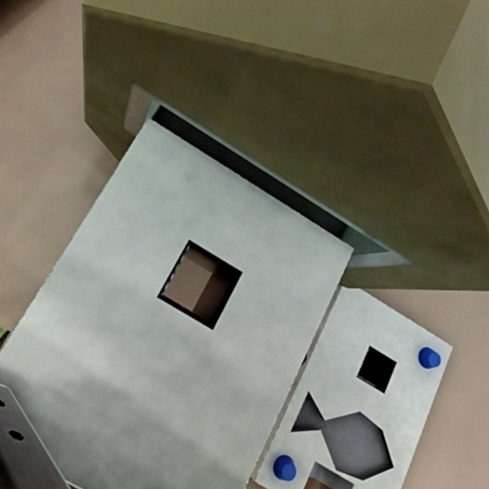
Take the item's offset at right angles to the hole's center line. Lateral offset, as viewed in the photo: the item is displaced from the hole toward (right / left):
Left
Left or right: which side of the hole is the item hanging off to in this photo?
left
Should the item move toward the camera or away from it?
toward
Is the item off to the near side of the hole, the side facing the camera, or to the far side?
far
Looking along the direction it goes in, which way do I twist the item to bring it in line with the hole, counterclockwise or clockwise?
Twist it 1.8° counterclockwise.
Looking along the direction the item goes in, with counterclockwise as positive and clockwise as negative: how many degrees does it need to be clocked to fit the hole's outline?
1.8°
